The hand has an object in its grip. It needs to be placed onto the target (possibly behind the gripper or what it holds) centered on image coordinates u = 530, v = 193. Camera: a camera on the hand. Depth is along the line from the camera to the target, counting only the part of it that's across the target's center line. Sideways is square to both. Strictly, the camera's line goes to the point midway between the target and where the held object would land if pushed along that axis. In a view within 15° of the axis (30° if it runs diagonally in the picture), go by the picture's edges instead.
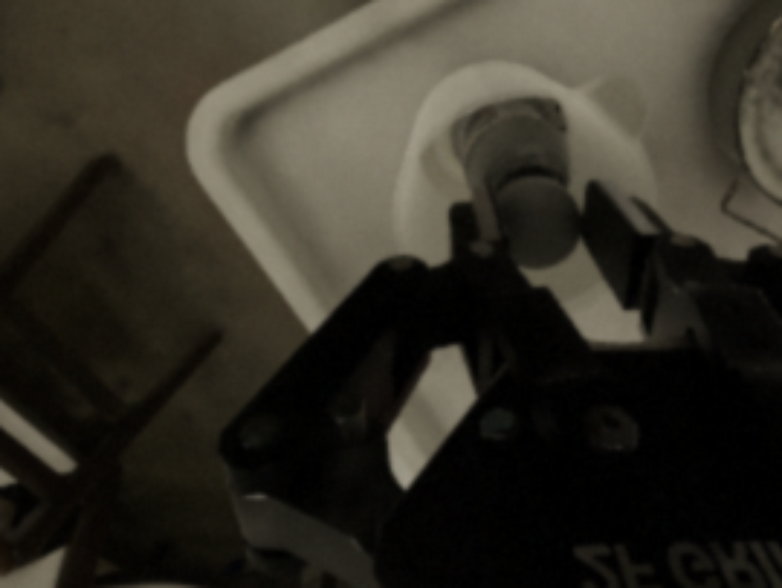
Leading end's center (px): (532, 221)
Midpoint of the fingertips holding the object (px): (536, 211)
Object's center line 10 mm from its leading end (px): (539, 228)
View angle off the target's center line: 26.7°
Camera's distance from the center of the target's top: 18.5 cm
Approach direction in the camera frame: [0.01, -0.41, 0.91]
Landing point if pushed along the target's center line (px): (526, 209)
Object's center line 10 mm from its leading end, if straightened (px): (538, 236)
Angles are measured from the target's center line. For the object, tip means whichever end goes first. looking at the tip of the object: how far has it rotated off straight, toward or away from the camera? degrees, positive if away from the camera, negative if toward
+12.6°
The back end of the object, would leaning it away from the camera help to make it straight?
Yes
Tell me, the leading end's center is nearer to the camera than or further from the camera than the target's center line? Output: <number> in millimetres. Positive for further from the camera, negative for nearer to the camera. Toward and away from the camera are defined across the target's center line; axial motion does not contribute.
+4.6
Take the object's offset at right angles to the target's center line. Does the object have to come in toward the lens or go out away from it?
in
